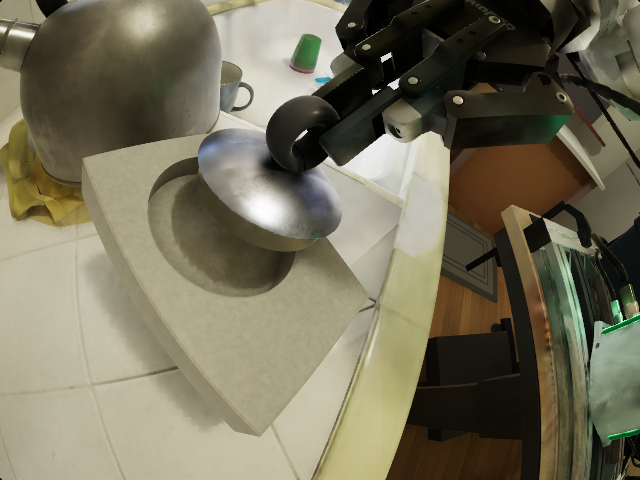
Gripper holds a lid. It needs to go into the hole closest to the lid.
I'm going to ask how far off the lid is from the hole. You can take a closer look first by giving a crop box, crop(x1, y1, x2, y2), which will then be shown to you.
crop(70, 40, 400, 370)
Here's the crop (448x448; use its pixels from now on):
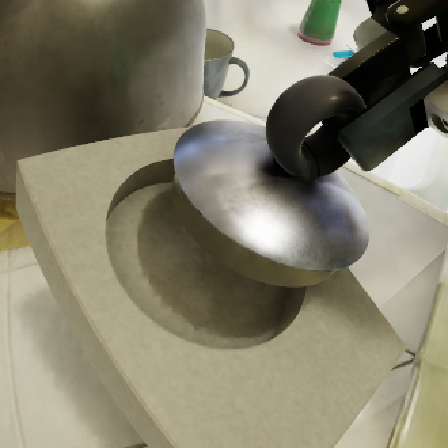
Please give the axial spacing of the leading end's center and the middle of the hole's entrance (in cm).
1.36
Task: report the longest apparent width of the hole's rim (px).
219
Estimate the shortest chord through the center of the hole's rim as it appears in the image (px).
169
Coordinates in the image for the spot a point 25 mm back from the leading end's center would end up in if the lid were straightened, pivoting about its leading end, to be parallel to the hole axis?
(303, 164)
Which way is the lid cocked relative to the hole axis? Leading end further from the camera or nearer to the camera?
nearer
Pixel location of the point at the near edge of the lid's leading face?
(221, 263)
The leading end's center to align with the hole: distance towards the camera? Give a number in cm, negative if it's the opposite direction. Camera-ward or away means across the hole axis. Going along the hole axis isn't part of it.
+1.37
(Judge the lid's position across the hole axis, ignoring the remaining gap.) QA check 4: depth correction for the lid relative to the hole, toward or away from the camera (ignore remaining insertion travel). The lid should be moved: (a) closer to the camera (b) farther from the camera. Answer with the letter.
a
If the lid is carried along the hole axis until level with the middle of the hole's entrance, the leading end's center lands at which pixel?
(245, 230)
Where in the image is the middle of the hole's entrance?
(215, 241)
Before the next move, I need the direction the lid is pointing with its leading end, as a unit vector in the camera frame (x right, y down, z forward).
[-0.55, 0.60, 0.58]
